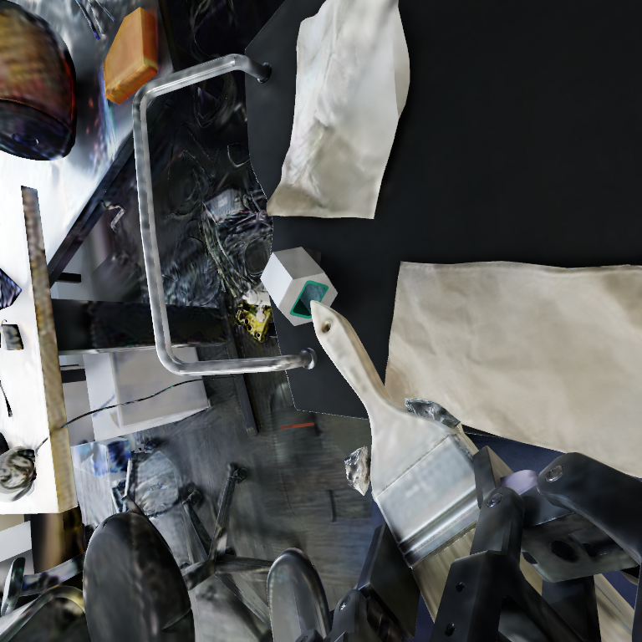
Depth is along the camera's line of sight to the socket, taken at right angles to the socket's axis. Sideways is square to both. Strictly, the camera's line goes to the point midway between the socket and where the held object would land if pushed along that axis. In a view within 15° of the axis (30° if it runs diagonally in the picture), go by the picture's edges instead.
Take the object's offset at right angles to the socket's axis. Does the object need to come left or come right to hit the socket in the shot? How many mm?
Left, 3.0 mm

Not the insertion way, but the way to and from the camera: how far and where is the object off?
4.2 mm too close to the camera

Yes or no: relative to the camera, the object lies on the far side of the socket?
No

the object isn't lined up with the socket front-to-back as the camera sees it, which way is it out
forward, toward the camera

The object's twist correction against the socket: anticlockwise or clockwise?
The twist correction is anticlockwise.

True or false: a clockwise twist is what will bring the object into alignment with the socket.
False

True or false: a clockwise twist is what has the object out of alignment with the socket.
True

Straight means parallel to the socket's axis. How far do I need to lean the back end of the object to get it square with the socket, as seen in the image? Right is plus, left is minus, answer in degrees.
3°

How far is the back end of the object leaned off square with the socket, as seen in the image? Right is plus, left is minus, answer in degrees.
-3°

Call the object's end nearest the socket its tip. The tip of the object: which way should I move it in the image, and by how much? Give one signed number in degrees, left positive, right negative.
3°
